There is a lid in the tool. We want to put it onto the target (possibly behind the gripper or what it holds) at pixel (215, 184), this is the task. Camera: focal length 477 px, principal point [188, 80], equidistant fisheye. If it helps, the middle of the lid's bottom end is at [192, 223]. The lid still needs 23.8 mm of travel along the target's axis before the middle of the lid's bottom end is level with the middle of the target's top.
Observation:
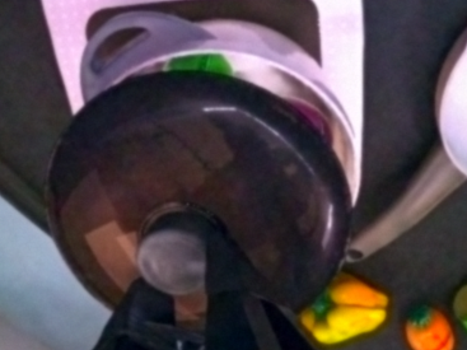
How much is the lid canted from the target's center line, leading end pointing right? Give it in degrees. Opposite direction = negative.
3
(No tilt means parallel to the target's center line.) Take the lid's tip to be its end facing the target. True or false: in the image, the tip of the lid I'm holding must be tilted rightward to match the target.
False
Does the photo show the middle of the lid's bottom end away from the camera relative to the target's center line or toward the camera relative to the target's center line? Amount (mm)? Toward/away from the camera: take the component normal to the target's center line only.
Away, 1.4 mm
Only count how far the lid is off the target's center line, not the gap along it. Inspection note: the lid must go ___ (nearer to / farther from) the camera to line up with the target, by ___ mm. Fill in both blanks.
Nearer to, 1.4 mm
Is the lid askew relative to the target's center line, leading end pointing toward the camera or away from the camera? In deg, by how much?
Away, 11 deg
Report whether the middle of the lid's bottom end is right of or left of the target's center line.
Left
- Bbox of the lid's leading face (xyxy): [49, 70, 350, 335]
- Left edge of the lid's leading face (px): [49, 184]
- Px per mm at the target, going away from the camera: 1.9
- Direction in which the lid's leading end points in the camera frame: [0.19, -0.24, 0.95]
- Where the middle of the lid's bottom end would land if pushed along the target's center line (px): [201, 183]
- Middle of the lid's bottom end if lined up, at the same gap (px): [208, 224]
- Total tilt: 12 deg
